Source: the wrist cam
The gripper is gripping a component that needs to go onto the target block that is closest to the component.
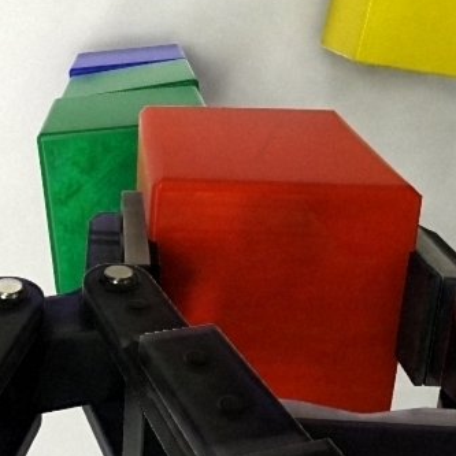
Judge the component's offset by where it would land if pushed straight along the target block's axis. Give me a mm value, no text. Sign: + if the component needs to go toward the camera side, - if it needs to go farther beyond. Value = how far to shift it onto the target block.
-3

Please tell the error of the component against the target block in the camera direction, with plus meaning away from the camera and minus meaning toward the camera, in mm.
-3 mm

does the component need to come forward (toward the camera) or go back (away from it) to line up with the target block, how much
back, 3 mm

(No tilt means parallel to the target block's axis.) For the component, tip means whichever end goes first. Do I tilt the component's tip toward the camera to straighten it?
No.

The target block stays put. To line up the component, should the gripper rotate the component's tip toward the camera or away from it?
Rotate the tip 5° away from the camera.

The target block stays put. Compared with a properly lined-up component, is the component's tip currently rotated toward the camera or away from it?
The tip is rotated 5° toward the camera.

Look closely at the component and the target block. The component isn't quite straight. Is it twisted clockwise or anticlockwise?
clockwise

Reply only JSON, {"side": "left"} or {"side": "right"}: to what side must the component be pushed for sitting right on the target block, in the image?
{"side": "left"}

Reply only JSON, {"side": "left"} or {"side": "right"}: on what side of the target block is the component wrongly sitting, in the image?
{"side": "right"}
